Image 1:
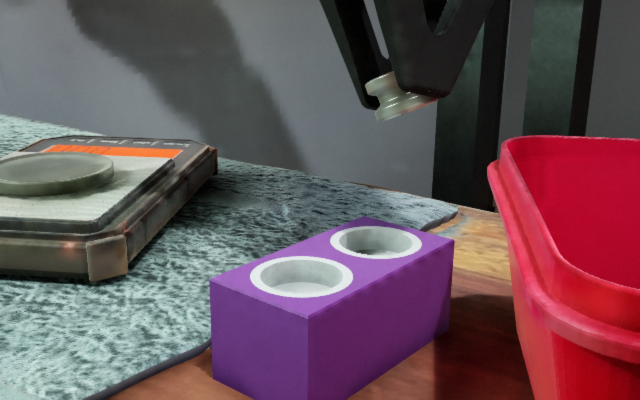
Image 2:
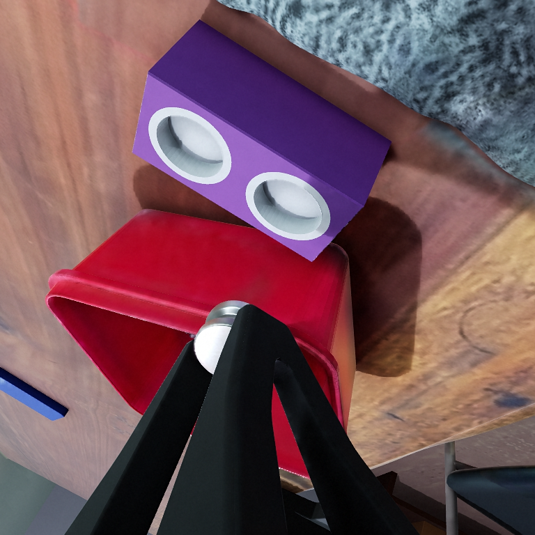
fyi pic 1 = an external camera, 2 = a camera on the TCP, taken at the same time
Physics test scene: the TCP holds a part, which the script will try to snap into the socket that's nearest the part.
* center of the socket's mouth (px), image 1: (375, 241)
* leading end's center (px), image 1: (407, 111)
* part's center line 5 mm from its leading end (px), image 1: (401, 93)
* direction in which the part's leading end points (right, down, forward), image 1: [0.34, 0.94, 0.04]
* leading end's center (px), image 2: (239, 328)
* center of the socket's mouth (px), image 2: (287, 208)
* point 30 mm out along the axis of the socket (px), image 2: (242, 288)
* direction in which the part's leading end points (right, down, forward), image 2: [0.23, -0.46, 0.86]
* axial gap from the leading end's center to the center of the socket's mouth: 37.2 mm
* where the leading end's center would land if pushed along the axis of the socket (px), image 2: (292, 226)
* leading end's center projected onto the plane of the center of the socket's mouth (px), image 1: (401, 241)
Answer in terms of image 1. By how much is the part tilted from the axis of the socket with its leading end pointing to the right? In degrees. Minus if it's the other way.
21.9
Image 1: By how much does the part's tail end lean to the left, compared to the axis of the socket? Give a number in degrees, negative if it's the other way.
21.9
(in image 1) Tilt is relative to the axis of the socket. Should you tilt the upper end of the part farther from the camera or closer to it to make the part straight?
closer
